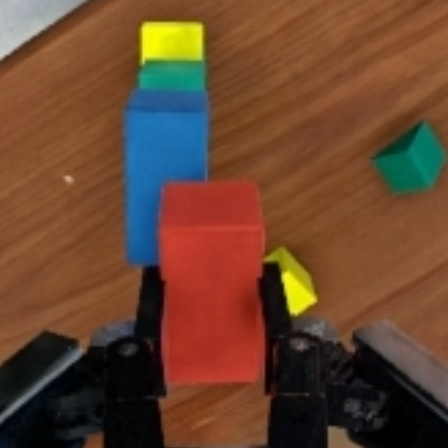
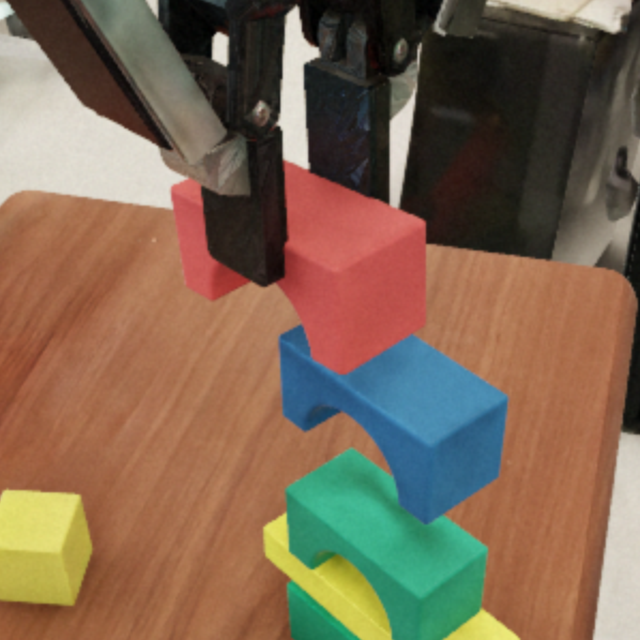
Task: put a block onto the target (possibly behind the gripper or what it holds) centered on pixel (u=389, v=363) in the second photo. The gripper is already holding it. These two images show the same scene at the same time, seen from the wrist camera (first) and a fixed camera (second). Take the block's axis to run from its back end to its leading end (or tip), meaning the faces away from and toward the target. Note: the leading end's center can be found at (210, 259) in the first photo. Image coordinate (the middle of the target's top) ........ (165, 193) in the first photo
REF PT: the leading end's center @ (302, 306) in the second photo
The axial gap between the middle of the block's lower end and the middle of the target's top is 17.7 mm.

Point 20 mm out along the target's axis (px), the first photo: (162, 219)
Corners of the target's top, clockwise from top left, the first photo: (123, 109), (209, 111), (203, 268), (126, 265)
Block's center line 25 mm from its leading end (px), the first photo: (211, 305)
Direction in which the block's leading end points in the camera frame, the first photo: [0.03, -0.32, 0.95]
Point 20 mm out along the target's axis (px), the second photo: (391, 301)
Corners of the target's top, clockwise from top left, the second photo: (275, 334), (354, 293), (512, 394), (431, 445)
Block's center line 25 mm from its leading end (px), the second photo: (294, 218)
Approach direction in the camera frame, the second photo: [0.00, 0.73, 0.68]
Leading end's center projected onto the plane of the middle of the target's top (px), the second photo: (304, 361)
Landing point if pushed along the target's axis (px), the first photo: (210, 234)

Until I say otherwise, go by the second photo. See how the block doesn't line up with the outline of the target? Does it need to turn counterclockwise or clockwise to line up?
clockwise

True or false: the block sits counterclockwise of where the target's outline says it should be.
True.

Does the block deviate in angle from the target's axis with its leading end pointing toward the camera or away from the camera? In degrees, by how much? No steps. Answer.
Toward, 3 degrees

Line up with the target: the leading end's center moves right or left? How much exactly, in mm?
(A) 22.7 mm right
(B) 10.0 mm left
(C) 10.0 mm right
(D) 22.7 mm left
A

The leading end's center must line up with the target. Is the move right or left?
Right
